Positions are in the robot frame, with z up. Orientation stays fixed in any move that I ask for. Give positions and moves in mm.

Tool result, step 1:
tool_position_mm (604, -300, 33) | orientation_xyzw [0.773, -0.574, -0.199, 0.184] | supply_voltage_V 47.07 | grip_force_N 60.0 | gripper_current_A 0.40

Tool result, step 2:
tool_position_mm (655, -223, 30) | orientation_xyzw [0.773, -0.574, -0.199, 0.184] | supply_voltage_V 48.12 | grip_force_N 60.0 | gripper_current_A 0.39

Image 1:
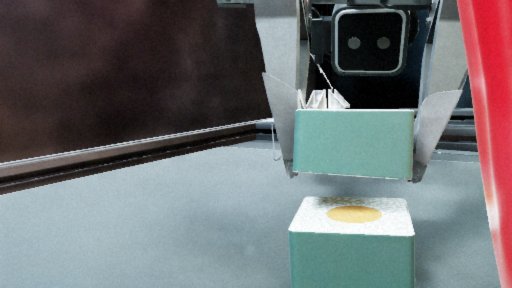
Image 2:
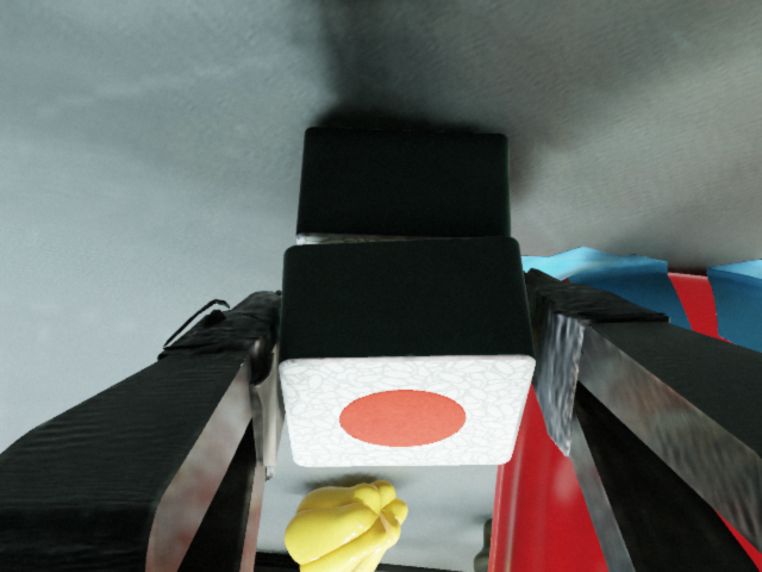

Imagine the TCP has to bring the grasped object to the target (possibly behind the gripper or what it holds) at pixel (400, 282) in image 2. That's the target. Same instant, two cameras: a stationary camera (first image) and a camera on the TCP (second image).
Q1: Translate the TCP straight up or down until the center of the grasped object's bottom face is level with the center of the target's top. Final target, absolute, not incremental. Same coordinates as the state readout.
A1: (655, -223, 20)
